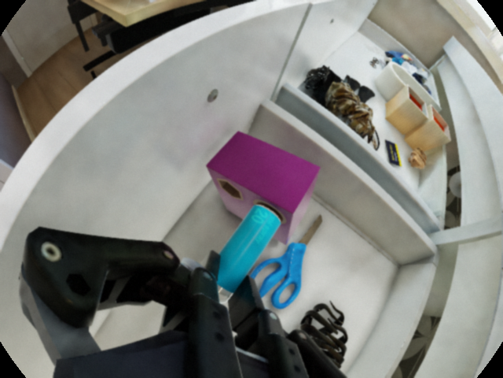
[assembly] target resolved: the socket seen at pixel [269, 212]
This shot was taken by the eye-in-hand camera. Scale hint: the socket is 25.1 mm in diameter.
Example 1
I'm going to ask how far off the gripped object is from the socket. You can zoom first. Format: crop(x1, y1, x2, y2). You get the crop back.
crop(160, 140, 320, 300)
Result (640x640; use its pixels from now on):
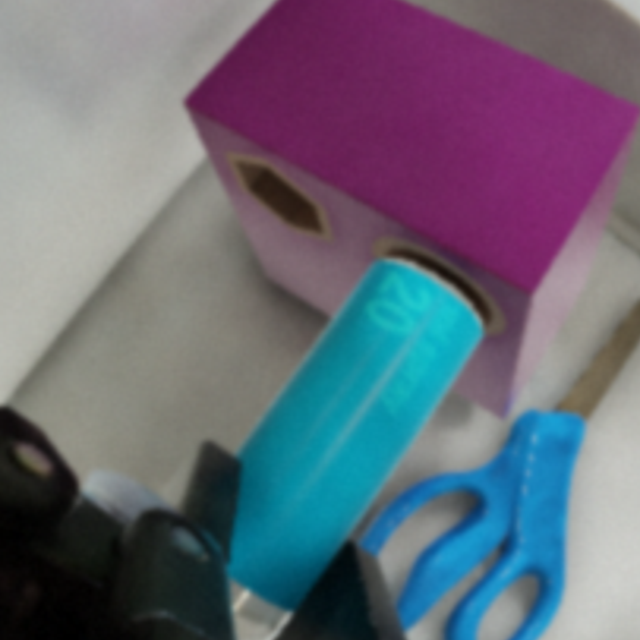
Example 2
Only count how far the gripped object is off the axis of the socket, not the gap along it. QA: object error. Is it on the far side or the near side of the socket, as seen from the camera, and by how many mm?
Near side, 15.7 mm
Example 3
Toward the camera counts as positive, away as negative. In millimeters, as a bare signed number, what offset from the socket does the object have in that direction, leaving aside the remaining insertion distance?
15.7
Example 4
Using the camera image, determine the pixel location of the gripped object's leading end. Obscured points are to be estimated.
(432, 292)
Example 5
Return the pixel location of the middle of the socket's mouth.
(437, 288)
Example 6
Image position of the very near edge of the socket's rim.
(450, 269)
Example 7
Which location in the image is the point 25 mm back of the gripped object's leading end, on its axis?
(353, 407)
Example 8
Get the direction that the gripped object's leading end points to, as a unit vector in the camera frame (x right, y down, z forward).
[0.56, -0.75, 0.35]
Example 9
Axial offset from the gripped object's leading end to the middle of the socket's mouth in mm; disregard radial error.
6.6 mm
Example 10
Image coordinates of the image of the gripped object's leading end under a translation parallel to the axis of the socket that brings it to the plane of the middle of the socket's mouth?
(452, 263)
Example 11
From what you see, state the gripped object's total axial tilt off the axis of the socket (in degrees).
1
